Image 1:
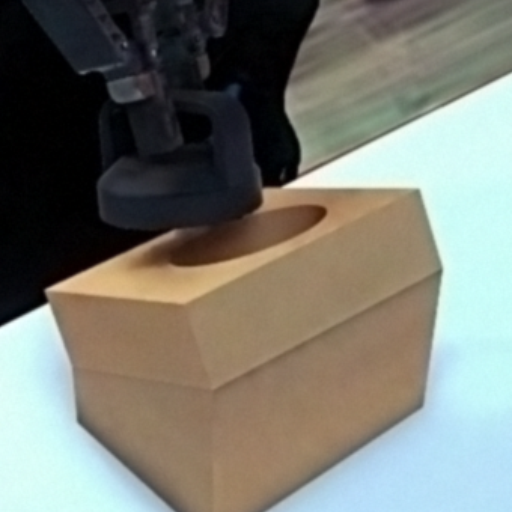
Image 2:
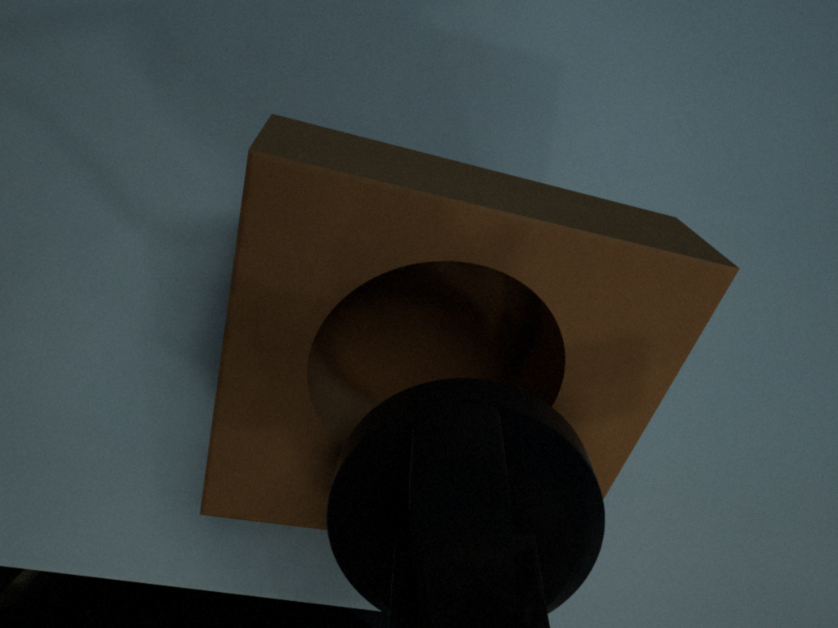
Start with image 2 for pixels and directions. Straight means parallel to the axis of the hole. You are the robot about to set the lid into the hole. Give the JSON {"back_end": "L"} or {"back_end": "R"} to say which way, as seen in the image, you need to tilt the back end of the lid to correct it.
{"back_end": "R"}
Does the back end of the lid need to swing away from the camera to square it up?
Yes
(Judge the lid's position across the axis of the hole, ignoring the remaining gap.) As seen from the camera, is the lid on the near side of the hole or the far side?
far
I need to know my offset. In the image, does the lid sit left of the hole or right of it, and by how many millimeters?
Right of it, 1.3 mm
